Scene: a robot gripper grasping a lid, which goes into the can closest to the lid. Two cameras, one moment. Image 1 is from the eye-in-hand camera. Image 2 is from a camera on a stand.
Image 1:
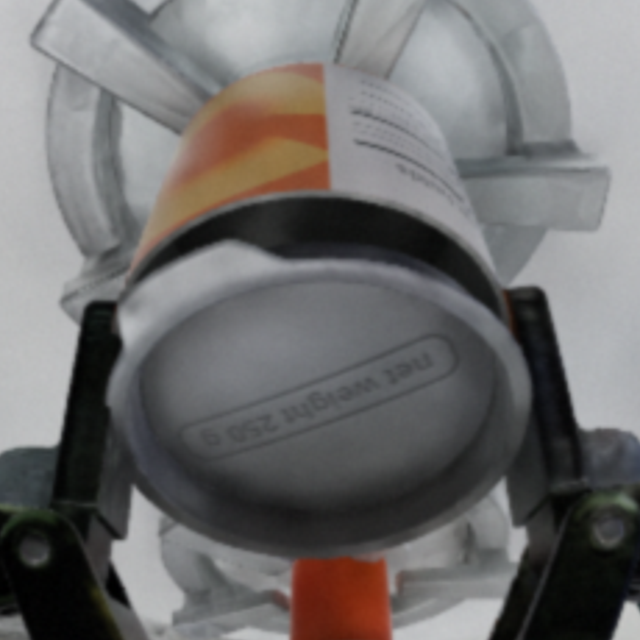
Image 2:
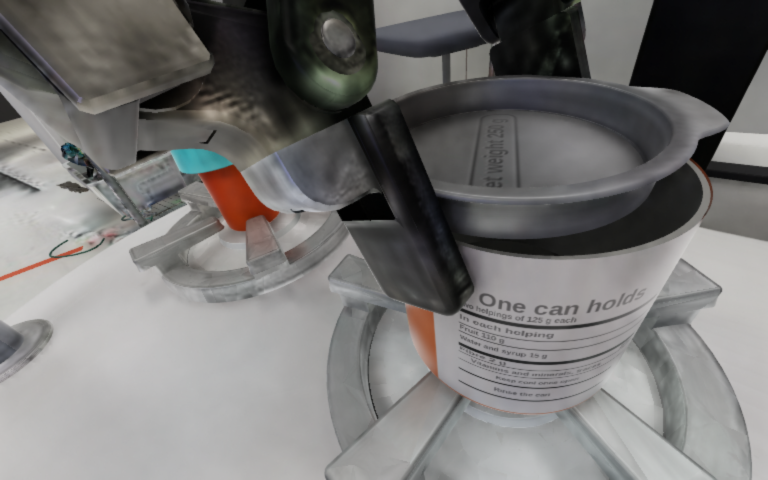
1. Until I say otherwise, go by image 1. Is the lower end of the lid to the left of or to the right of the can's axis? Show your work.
Leading end at (318, 398), can at (311, 363)
Gap along the axis ≈ 1.9 mm
Pushed straight in, it lands at (318, 390)
Its miss has a component of 7.1 px to the right
Scale that way ≈ 6.2 px/mm
Offset = 7.1 / 6.2 = 1.1 mm
Answer: right
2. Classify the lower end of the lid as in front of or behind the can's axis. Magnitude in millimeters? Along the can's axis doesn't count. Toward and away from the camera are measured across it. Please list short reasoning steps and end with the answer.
Image 1: leading end at (318, 398), can at (311, 363)
Image 2: leading end at (496, 156), can at (523, 167)
Let g be the gap along the axis, d the offset away from image 1's camera, and s the offset to the right in image 1
s ≈ 1.1 mm
In image 1 it looks 5.9 mm out along the axis: 0.67 g + 0.74 d - 0.01 s = 5.9
In image 2 it looks -6.2 mm across the axis (right is positive): -0.94 d - 0.35 s = -6.2
Solving: g = 2.0 mm, d = 6.2 mm
Answer: behind, 6.2 mm
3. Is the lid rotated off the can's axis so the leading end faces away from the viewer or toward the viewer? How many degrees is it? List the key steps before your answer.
Leading end at (318, 398)
10 mm back along its center line: (319, 441)
If it were straight, that would be at (318, 442)
The difference has a component of 1.7 px toward the viewer
At about 4.23 px/mm, that's 1.7 / 4.23 = 0.4 mm
Its rear end leans asin(0.4 / 10) = 2° that way, so its leading end points away from the viewer
Answer: away, 2°
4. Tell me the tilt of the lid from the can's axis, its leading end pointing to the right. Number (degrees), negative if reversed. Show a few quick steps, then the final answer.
Leading end at (318, 398)
10 mm back along its center line: (319, 441)
If it were straight, that would be at (318, 442)
The difference has a component of 0.8 px to the right
At about 6.62 px/mm, that's 0.8 / 6.62 = 0.1 mm
Its rear end leans asin(0.1 / 10) = 1° that way, so its leading end points to the left
Answer: -1
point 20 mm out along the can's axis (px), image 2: (536, 72)
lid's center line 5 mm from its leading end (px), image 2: (498, 136)
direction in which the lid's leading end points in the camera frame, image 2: [0.13, 0.76, 0.64]
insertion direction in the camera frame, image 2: [0.15, 0.78, 0.61]
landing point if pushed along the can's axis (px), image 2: (495, 164)
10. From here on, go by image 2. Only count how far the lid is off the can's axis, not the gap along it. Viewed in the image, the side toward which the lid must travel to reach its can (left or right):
Right
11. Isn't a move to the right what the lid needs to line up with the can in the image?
Yes
